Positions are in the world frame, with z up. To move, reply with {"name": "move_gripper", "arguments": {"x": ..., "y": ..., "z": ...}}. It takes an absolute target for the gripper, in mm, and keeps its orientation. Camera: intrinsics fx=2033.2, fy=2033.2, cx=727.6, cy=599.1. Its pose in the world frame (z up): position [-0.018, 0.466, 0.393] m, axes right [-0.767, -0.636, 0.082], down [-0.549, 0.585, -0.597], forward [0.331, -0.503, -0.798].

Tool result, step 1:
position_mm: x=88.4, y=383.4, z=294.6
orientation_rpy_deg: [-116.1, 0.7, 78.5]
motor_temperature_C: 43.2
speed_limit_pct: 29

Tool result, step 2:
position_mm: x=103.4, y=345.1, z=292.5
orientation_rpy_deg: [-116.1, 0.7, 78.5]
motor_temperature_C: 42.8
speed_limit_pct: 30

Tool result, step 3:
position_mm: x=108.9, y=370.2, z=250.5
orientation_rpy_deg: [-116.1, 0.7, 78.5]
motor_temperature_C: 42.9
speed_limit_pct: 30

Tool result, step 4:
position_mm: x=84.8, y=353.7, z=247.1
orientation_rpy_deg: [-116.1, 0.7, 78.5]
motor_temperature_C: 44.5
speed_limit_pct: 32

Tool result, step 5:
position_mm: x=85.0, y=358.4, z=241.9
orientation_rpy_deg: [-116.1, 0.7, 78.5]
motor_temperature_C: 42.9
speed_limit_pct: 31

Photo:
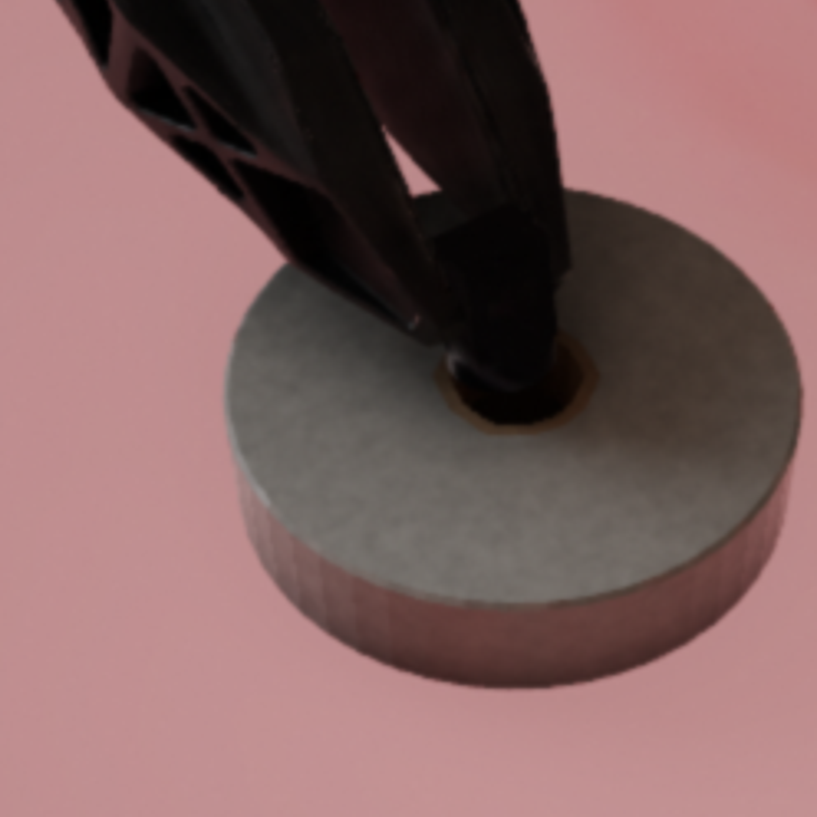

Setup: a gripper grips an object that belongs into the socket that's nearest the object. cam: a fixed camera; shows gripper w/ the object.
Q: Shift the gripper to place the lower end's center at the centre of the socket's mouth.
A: {"name": "move_gripper", "arguments": {"x": 84.4, "y": 356.8, "z": 238.6}}

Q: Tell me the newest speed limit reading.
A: 31%
